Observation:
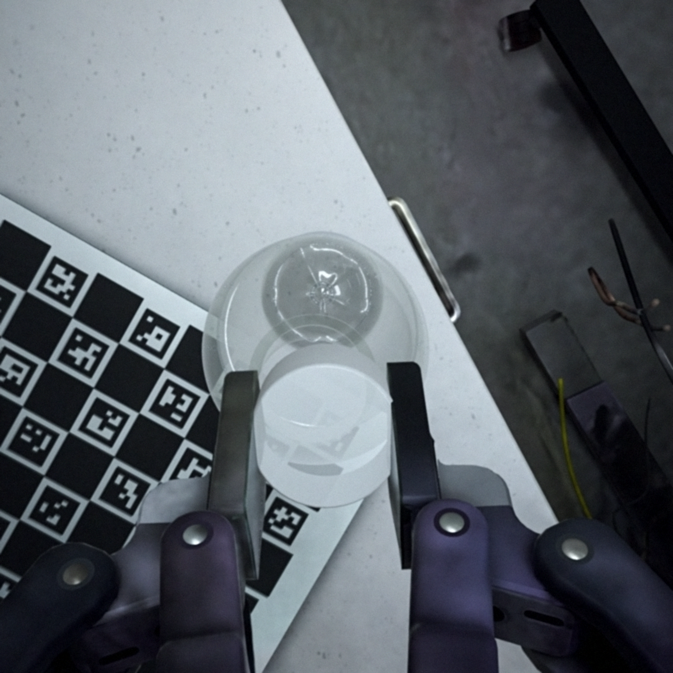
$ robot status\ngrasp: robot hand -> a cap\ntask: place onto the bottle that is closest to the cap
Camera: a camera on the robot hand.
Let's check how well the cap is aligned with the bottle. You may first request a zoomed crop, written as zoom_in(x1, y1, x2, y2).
zoom_in(180, 260, 480, 560)
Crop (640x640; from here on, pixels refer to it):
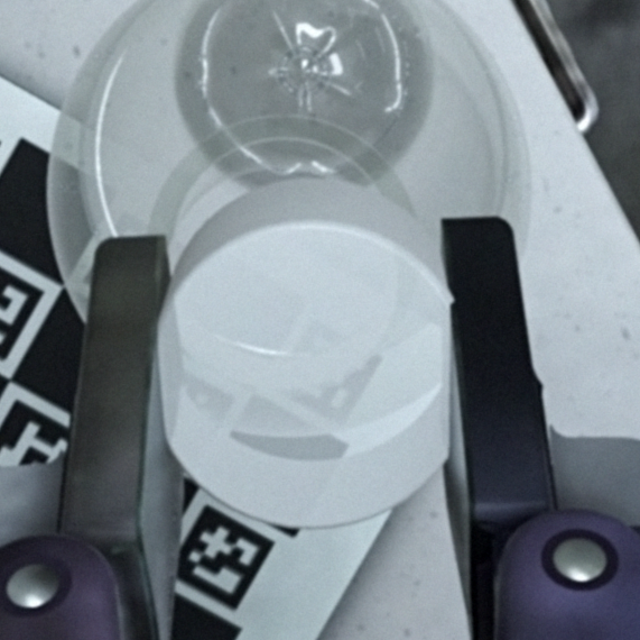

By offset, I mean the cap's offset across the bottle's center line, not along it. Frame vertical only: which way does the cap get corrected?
Toward the top

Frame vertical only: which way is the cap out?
Toward the bottom

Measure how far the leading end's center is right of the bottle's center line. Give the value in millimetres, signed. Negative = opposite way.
3.5

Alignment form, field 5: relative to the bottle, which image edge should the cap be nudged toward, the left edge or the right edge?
Left edge

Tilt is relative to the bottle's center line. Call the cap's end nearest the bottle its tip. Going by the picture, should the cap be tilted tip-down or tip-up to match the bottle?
tip-down

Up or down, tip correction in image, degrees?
Down 4°
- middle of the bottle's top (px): (283, 254)
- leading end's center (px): (311, 321)
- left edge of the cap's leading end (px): (164, 322)
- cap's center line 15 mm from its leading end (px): (311, 369)
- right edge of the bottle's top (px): (422, 254)
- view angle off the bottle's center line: 11°
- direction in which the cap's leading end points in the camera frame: [-0.01, -0.20, 0.98]
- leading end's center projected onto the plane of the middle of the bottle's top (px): (313, 259)
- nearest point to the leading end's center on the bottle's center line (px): (276, 315)
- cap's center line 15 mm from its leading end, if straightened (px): (311, 358)
